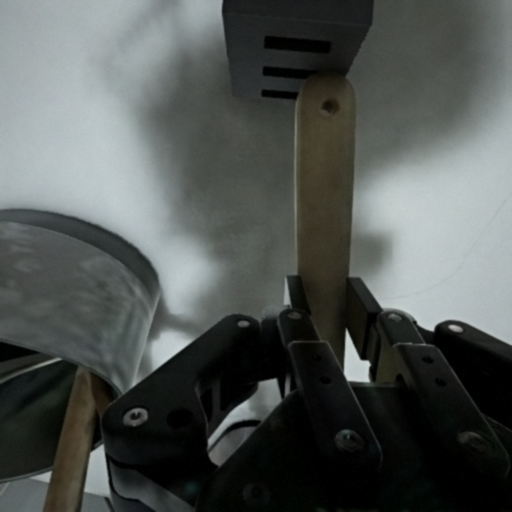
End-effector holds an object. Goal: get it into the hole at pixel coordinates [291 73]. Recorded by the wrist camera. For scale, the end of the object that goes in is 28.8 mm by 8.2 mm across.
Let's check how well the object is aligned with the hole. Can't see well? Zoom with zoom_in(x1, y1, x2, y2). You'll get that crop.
zoom_in(170, 0, 450, 280)
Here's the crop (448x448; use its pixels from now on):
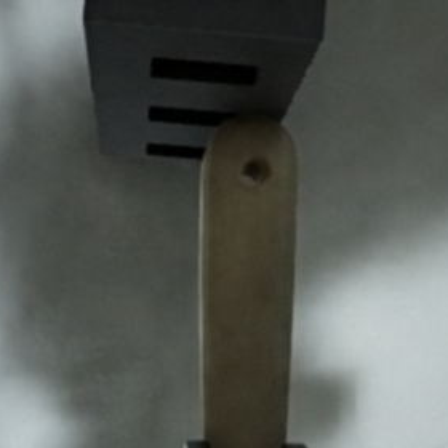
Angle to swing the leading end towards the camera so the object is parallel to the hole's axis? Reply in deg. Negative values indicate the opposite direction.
2
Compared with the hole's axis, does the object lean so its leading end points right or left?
Left
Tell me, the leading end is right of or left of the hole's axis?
Right
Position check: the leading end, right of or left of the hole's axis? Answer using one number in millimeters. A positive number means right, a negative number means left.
17
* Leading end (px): x=249, y=120
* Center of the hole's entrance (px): x=194, y=117
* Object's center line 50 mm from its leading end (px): x=246, y=280
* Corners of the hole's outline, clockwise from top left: x=148, y=105, x=244, y=113, x=238, y=128, x=147, y=121
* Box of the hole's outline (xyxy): [147, 105, 244, 128]
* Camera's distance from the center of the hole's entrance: 20.0 cm
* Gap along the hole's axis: 1 mm
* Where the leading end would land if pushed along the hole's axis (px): x=250, y=116
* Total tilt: 4°
